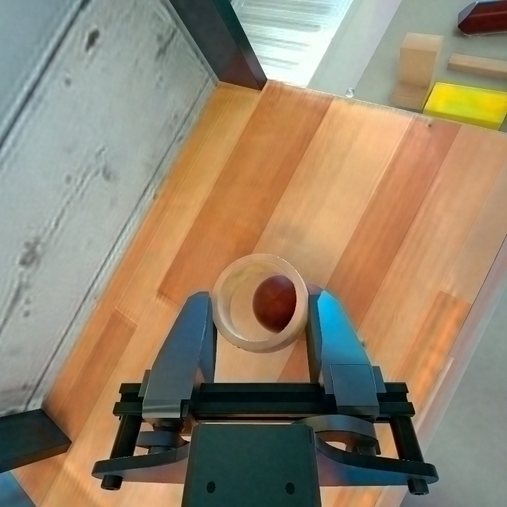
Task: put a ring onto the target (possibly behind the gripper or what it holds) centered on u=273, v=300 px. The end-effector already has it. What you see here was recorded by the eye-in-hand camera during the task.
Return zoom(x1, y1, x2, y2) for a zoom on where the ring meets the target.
zoom(180, 250, 310, 380)
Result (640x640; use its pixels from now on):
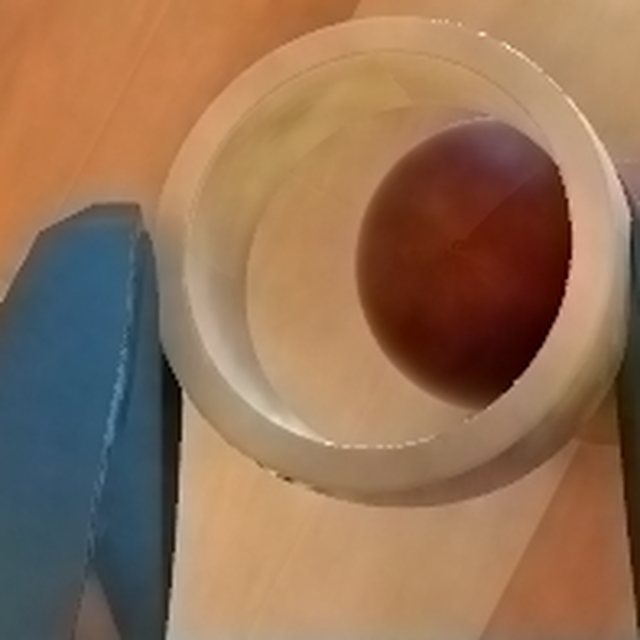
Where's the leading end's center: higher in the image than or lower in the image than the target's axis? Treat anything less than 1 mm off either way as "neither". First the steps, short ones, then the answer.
Leading end at [417, 278], target at [457, 249]
Gap along the axis ≈ 3.8 mm
Pushed straight on, it lands at [429, 281]
Its miss has a component of 38.5 px toward the bottom of the picture
Scale that way ≈ 10.64 px/mm
Offset = 38.5 / 10.64 = 3.6 mm
Answer: Lower
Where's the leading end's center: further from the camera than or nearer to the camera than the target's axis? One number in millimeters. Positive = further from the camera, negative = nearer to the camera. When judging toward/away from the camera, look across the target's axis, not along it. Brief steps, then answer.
Leading end at [417, 278], target at [457, 249]
Gap along the axis ≈ 3.8 mm
Pushed straight on, it lands at [429, 281]
Its miss has a component of 17.9 px further from the camera
Scale that way ≈ 10.06 px/mm
Offset = 17.9 / 10.06 = 1.8 mm
Answer: +1.8
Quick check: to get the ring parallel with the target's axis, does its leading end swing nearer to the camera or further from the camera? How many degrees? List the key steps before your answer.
Leading end at [417, 278]
10 mm back along its center line: [389, 255]
If it were straight, that would be at [380, 269]
The difference has a component of 3.9 px nearer to the camera
At about 10.8 px/mm, that's 3.9 / 10.8 = 0.4 mm
Its back end leans asin(0.4 / 10) = 2° that way, so its leading end points further from the camera
Answer: Nearer, 2°
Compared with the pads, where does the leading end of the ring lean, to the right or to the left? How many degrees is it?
Right, 13°
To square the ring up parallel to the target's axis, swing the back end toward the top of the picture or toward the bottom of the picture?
Down
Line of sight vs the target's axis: 18°
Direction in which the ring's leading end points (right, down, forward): [0.28, 0.35, 0.90]
